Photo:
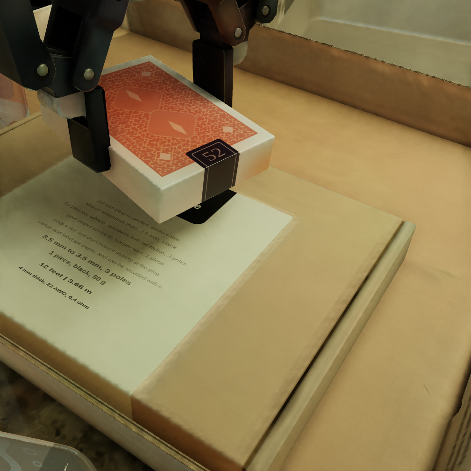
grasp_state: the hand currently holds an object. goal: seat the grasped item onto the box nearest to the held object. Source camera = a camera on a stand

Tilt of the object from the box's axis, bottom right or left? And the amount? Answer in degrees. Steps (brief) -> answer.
Bottom at [153, 144]
10 mm back along its center line: [154, 127]
If it were straight, that would be at [153, 126]
The difference has a component of 1.0 px right
At about 2.16 px/mm, that's 1.0 / 2.16 = 0.5 mm
Its tail end leans asin(0.5 / 10) = 3° that way, so its bottom points left
Answer: Left, 3°

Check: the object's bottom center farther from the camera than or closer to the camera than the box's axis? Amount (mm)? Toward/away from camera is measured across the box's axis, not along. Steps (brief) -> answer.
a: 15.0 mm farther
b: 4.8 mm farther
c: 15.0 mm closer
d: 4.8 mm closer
Bottom at [153, 144], box at [140, 215]
Gap along the axis ≈ 31.2 mm
Pushed straight on, it lands at [155, 196]
Its miss has a component of 18.5 px farther from the camera
Scale that way ≈ 1.23 px/mm
Offset = 18.5 / 1.23 = 15.0 mm
Answer: a

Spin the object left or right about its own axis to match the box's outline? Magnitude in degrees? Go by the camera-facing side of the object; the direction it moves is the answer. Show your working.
Across its bottom, its midline runs from [95, 168] to [205, 124]
Matched to the box, that would run from [106, 176] to [194, 117]
So it's rolled about 14° left
Answer: Right, 14°

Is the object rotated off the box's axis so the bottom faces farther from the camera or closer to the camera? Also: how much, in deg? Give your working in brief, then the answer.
Bottom at [153, 144]
10 mm back along its center line: [154, 127]
If it were straight, that would be at [153, 126]
The difference has a component of 0.5 px closer to the camera
At about 1.1 px/mm, that's 0.5 / 1.1 = 0.5 mm
Its tail end leans asin(0.5 / 10) = 3° that way, so its bottom points farther from the camera
Answer: Farther, 3°
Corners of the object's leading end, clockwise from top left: [41, 120], [150, 85], [269, 169], [159, 225]
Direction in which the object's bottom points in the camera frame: [-0.12, 0.72, 0.68]
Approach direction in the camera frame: [-0.07, 0.75, 0.65]
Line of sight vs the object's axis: 55°
